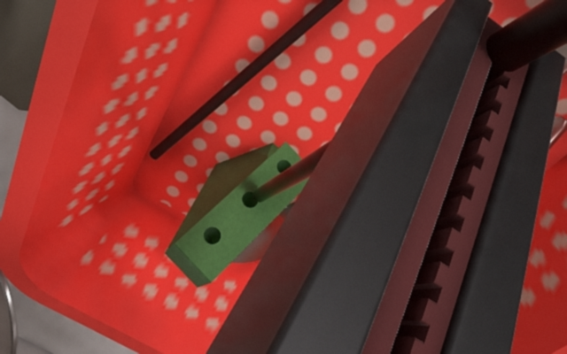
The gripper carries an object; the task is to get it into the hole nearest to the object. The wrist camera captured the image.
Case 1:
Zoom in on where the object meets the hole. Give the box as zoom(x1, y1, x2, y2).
zoom(200, 130, 300, 230)
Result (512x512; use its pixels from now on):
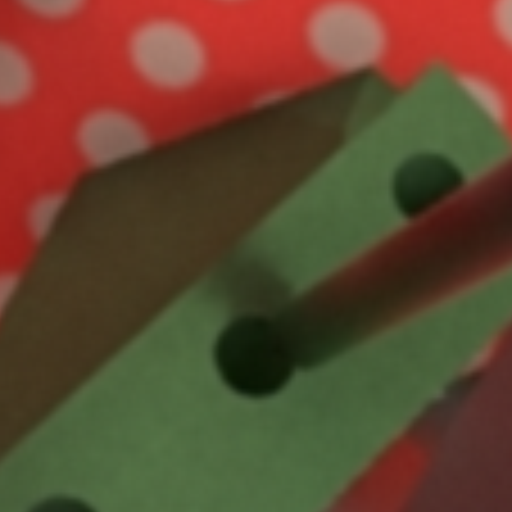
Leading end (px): (303, 334)
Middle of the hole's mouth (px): (254, 356)
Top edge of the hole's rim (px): (255, 315)
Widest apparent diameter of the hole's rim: 85 px
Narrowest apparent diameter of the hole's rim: 79 px
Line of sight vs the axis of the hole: 21°
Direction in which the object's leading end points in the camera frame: [-0.29, 0.18, 0.94]
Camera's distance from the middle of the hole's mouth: 18.1 cm
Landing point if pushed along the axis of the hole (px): (291, 343)
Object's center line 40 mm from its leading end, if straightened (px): (506, 176)
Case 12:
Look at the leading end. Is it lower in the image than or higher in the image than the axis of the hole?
Higher
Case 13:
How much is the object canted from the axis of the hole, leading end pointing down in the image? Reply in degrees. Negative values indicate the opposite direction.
-6
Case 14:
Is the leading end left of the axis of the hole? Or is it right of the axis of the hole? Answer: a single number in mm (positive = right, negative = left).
2.9
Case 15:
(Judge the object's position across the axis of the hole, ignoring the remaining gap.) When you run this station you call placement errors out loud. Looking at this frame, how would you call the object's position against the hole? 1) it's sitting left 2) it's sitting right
2
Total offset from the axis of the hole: 3.1 mm
